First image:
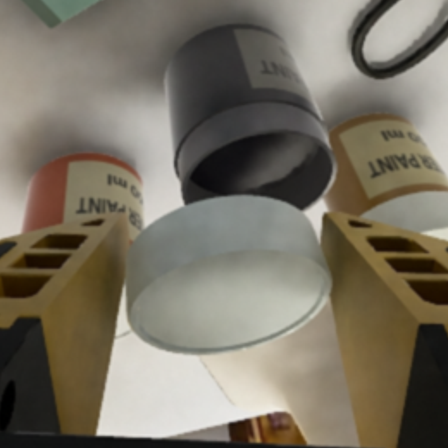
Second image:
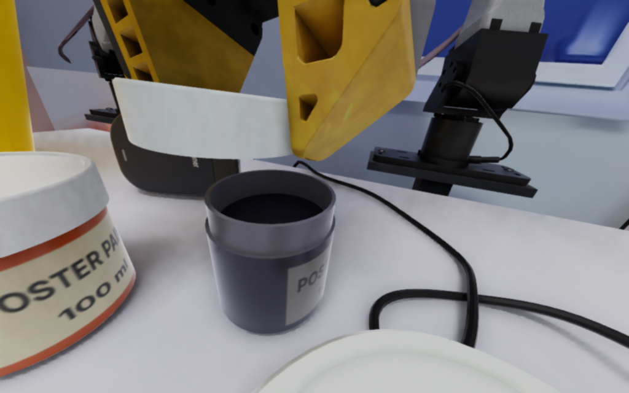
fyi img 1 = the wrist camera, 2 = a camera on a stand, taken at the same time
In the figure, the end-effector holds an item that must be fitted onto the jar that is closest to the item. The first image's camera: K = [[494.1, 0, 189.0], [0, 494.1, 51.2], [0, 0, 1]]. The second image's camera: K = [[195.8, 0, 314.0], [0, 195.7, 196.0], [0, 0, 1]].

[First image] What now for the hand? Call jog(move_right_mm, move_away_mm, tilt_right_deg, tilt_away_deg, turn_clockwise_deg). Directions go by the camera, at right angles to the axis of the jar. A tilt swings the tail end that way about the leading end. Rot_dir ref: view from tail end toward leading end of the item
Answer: jog(15.6, -3.7, 0, 2, 0)
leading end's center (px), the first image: (221, 254)
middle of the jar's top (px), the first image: (259, 184)
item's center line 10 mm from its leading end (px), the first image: (227, 288)
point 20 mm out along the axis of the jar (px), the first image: (276, 243)
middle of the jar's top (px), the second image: (274, 190)
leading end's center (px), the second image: (230, 139)
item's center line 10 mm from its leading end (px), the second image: (228, 109)
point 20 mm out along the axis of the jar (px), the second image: (274, 138)
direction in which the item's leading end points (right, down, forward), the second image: [-0.11, 0.90, 0.42]
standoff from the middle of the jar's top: 17.7 mm
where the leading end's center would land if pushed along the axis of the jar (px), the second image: (235, 184)
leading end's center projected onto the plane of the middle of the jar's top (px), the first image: (211, 201)
